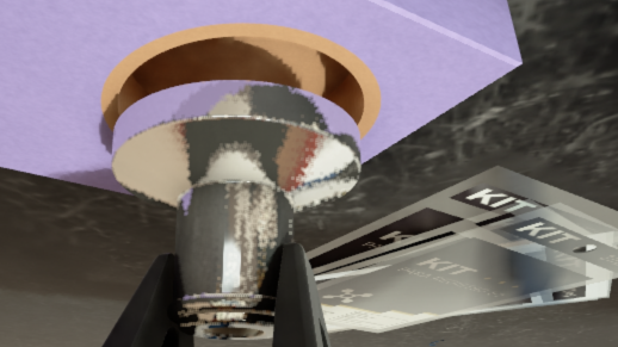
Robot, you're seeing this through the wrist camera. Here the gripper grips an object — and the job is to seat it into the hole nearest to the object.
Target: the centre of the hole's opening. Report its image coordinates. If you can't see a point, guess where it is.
[240, 116]

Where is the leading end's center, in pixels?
[236, 145]

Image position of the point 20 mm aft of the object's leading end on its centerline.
[235, 227]

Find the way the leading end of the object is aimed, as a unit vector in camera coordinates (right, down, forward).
[0.02, -0.93, 0.38]

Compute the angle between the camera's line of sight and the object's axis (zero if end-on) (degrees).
63

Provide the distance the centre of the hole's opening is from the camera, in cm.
14.3 cm

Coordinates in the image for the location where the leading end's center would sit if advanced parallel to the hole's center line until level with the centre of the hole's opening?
[236, 118]

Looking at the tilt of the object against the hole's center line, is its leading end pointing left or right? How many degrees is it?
1° right

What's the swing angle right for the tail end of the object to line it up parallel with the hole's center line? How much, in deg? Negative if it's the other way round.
1

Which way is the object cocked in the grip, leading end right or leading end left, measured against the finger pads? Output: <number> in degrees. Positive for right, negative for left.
1

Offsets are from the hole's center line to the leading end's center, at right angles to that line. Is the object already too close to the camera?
No

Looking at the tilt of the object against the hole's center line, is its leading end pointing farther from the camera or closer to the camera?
closer

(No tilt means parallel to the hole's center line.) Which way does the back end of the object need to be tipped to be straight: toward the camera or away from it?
The back end needs to be tipped toward the camera.

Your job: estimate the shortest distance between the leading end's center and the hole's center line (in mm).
2
